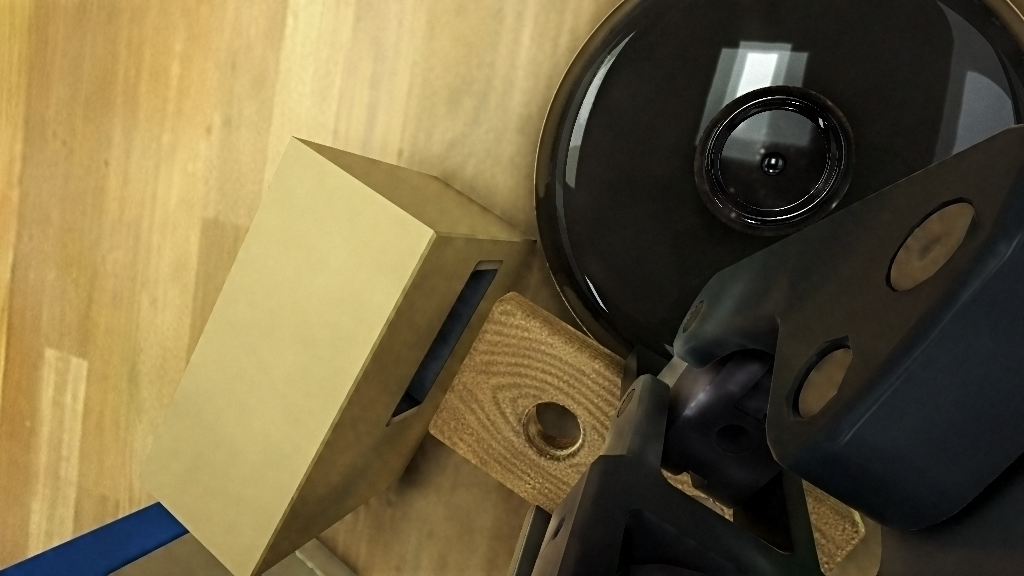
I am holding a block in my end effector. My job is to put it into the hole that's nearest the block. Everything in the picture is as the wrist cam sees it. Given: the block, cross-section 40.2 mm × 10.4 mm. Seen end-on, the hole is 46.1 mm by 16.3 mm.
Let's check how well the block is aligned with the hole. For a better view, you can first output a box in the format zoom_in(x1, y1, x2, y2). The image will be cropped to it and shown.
zoom_in(280, 180, 640, 540)
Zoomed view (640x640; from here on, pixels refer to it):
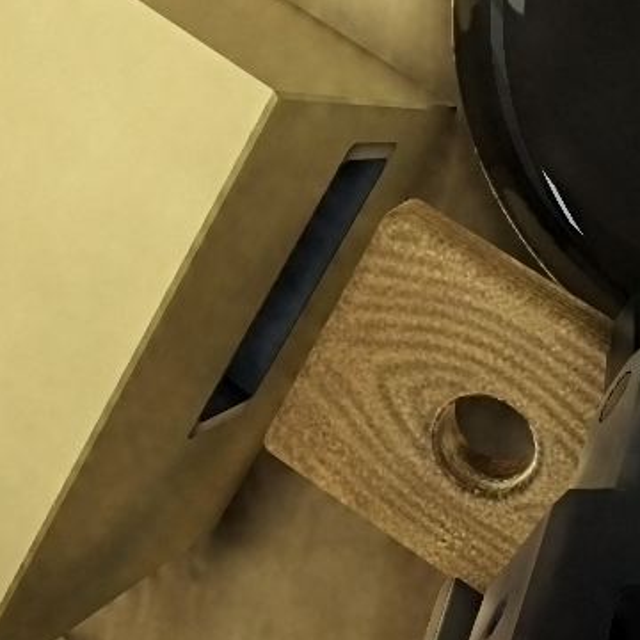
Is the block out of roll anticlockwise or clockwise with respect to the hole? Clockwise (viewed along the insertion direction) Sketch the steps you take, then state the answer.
Across its leading end, its midline runs from (273, 431) to (399, 200)
Matched to the hole, that would run from (267, 437) to (404, 197)
So it's rolled about 6° anticlockwise
So: anticlockwise
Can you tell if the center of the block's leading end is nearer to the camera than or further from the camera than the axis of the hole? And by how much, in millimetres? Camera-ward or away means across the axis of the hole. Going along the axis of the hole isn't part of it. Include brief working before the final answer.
Leading end at (333, 321), hole at (294, 289)
Gap along the axis ≈ 10.8 mm
Pushed straight in, it lands at (273, 277)
Its miss has a component of 24.0 px nearer to the camera
Scale that way ≈ 2.14 px/mm
Offset = 24.0 / 2.14 = 11.2 mm
So: nearer, 11.2 mm
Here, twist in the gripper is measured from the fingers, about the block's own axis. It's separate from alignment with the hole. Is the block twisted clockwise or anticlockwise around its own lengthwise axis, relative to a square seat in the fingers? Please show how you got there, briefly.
Across its leading end, its midline runs from (273, 431) to (399, 200)
Square in the fingers, that would run from (268, 436) to (403, 197)
So it's rolled about 5° anticlockwise
So: anticlockwise
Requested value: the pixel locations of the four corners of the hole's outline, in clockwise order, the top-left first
(345, 160), (388, 157), (250, 398), (196, 425)
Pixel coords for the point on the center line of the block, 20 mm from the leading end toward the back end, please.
(456, 402)
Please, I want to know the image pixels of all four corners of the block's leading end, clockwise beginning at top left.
(386, 208), (411, 192), (288, 417), (257, 447)
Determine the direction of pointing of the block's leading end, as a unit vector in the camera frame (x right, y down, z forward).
[-0.84, -0.52, 0.17]
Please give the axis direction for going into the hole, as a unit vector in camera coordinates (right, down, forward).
[-0.80, -0.54, 0.26]
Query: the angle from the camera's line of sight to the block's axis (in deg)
81 degrees
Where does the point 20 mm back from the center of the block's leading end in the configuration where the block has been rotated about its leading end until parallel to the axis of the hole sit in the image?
(452, 407)
